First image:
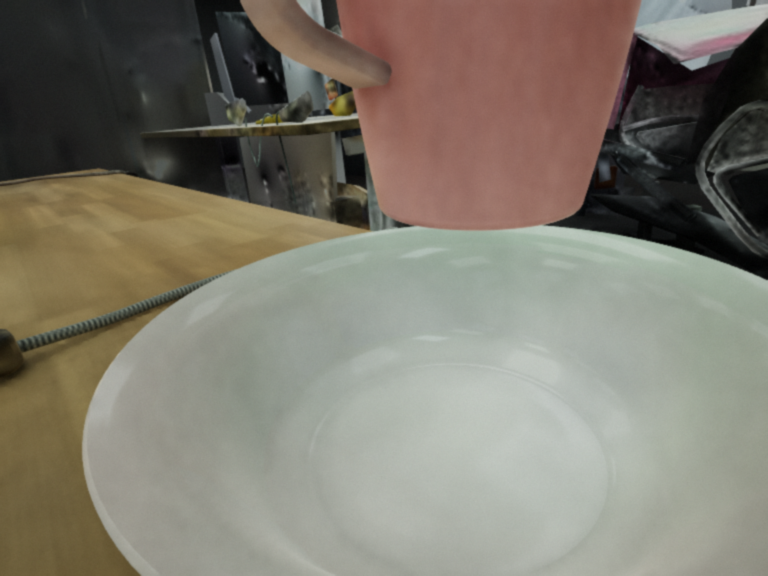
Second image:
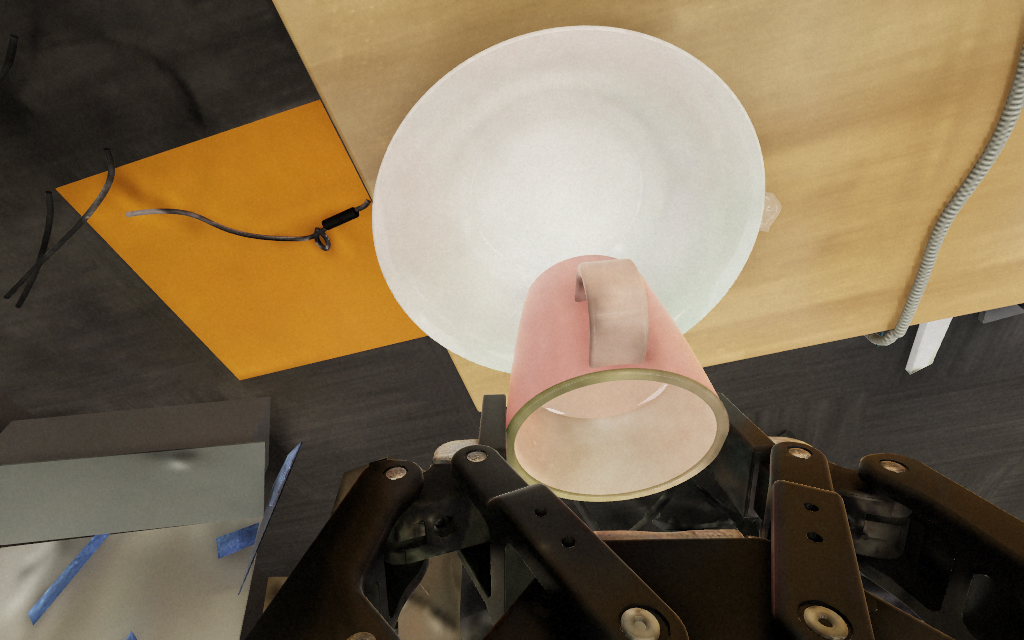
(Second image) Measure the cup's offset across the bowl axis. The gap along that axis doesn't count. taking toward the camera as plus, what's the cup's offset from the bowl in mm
-14 mm
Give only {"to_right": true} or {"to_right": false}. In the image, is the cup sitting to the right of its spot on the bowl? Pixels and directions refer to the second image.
{"to_right": true}
